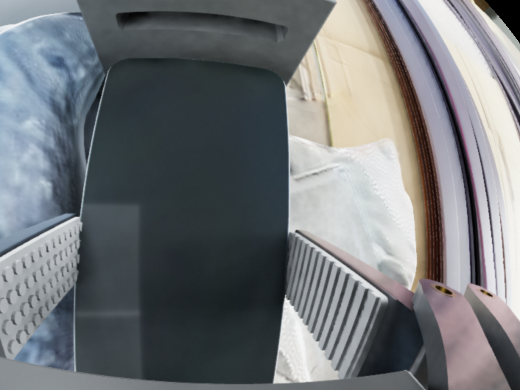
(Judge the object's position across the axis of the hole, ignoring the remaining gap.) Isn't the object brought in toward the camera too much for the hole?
No
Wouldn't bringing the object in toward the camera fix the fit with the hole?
Yes
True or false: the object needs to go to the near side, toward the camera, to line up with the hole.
True
